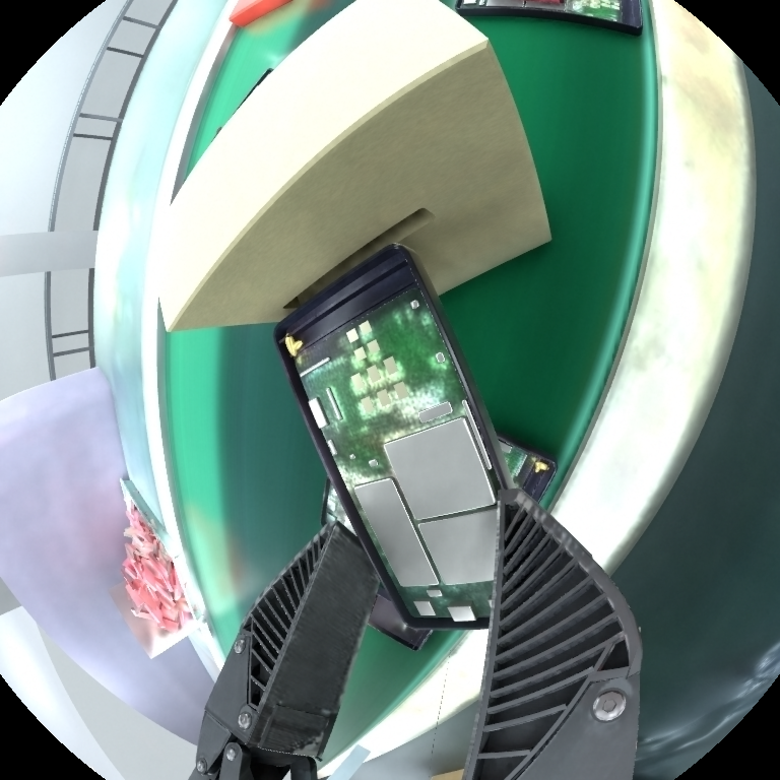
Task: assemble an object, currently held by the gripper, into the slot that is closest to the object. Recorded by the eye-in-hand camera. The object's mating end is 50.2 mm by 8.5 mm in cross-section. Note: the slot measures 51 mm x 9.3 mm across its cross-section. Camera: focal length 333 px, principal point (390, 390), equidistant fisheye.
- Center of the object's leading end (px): (333, 288)
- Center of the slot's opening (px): (351, 264)
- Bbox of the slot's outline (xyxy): [281, 206, 438, 308]
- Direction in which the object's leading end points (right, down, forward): [-0.39, -0.92, 0.01]
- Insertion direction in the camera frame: [-0.38, -0.92, 0.01]
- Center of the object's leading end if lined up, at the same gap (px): (355, 273)
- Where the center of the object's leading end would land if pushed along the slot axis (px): (329, 278)
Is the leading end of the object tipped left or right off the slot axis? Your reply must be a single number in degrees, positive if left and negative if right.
1
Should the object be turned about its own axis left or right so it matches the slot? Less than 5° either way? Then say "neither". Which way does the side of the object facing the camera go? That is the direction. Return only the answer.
neither
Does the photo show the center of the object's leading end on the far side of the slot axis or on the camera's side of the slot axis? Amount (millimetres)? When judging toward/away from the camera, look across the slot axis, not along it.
Far side, 3.8 mm
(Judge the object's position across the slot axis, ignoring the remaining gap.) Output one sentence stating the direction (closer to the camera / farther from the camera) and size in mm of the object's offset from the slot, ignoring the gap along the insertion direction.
The object is 3.8 mm farther from the camera.
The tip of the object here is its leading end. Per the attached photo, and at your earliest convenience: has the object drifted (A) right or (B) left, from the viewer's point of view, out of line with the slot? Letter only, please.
B
